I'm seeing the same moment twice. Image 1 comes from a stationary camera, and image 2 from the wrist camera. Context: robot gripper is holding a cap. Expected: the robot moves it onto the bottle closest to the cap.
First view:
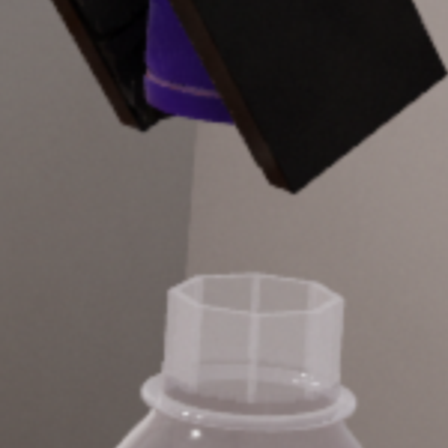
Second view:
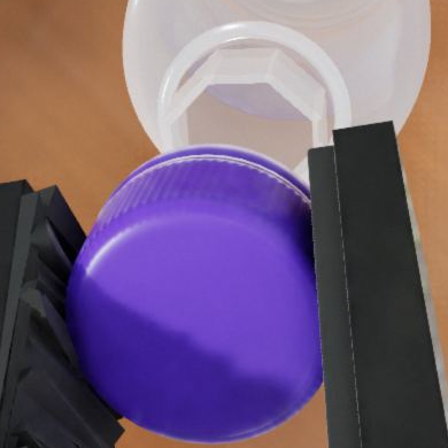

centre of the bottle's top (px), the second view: (242, 151)
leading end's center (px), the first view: (251, 104)
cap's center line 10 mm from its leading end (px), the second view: (206, 299)
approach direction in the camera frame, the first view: [-0.09, 0.98, 0.16]
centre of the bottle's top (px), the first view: (256, 293)
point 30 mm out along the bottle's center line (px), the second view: (215, 244)
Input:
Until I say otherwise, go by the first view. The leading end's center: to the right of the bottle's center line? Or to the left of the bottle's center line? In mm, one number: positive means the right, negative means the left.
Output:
-2.8
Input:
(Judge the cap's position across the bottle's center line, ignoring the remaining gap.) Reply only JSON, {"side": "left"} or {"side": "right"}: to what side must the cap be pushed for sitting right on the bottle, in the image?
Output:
{"side": "right"}
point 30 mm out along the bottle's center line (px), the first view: (271, 88)
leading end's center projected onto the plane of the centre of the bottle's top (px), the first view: (236, 293)
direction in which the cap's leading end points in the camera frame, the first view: [-0.08, 0.98, 0.17]
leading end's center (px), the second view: (217, 257)
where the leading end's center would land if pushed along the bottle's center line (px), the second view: (241, 170)
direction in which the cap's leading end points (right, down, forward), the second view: [0.12, -0.27, 0.96]
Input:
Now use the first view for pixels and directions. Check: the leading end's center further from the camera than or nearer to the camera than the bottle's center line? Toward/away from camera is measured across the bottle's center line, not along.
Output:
nearer
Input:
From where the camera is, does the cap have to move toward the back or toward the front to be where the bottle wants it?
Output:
back
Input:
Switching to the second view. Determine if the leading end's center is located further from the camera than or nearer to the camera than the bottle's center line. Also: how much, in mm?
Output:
2.8 mm further
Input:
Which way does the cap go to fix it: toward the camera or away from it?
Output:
Toward the camera, 2.8 mm.
